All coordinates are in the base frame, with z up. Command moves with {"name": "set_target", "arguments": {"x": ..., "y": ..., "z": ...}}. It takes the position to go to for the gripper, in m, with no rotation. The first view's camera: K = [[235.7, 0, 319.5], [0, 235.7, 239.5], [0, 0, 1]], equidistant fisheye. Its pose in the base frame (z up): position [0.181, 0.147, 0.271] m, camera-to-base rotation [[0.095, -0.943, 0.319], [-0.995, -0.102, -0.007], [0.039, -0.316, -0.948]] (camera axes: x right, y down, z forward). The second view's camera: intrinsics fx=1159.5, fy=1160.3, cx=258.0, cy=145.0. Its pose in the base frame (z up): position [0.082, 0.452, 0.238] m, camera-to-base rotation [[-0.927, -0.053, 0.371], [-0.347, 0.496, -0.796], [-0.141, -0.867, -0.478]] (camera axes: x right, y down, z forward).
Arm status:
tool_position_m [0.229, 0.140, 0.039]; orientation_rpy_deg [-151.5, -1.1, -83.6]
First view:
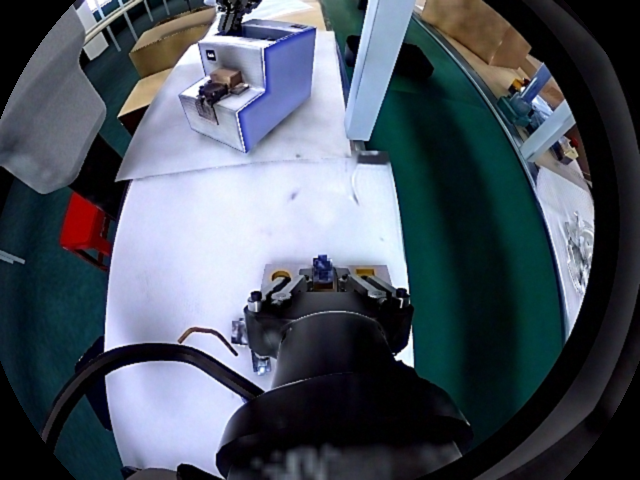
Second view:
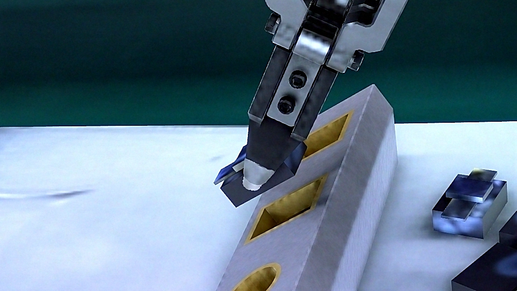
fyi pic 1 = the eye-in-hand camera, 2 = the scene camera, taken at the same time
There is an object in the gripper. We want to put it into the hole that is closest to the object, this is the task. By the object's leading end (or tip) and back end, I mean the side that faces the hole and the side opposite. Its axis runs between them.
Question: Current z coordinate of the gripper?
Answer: 0.039
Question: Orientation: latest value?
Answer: [-151.5, -1.1, -83.6]
